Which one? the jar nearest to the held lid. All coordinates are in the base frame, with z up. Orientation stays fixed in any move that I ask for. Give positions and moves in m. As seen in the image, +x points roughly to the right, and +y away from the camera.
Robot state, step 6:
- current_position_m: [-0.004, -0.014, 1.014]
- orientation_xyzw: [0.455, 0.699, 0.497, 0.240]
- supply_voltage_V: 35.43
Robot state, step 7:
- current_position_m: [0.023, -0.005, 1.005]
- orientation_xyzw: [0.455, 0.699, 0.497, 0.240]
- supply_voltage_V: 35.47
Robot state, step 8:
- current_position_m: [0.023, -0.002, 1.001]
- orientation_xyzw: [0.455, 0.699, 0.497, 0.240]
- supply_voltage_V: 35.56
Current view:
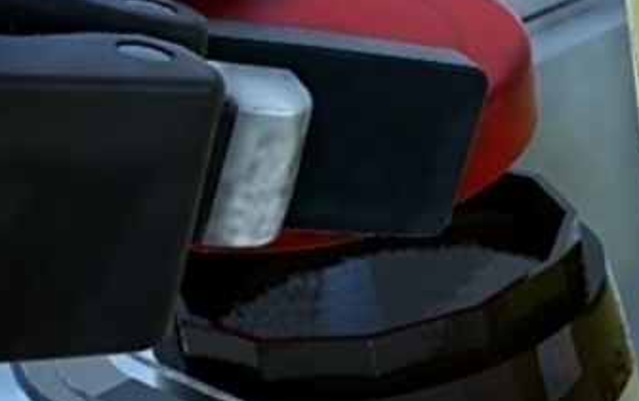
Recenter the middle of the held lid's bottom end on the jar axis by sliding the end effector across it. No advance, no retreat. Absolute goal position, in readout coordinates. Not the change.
[0.029, -0.003, 1.001]

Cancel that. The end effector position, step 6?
[-0.004, -0.014, 1.014]

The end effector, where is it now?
[0.023, -0.002, 1.001]
